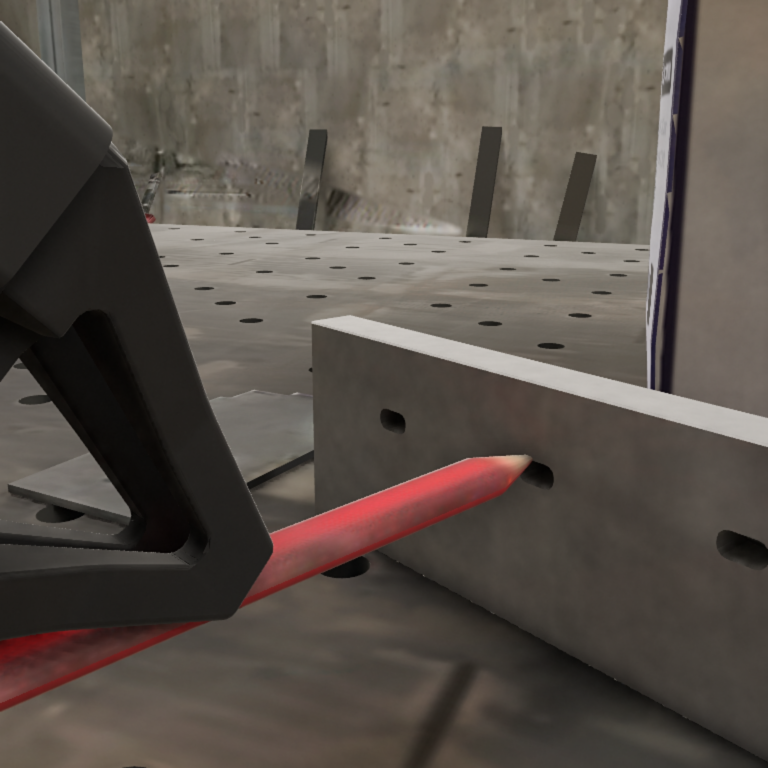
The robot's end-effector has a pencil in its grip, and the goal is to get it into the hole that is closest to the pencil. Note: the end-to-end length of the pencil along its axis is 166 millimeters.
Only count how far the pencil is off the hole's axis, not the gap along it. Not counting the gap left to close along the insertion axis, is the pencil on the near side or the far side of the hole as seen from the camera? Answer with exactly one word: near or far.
near
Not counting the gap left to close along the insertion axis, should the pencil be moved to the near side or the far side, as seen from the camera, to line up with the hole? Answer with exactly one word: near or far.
far
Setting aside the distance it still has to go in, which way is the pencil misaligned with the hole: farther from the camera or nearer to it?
Nearer
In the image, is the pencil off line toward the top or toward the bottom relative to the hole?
Toward the top
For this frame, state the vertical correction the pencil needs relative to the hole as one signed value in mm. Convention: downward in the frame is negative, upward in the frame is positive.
-4 mm
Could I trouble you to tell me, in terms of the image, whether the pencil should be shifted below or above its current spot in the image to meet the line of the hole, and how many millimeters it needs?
Below, 4 mm
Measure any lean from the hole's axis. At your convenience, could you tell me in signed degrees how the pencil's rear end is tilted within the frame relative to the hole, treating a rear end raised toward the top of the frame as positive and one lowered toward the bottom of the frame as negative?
-3°
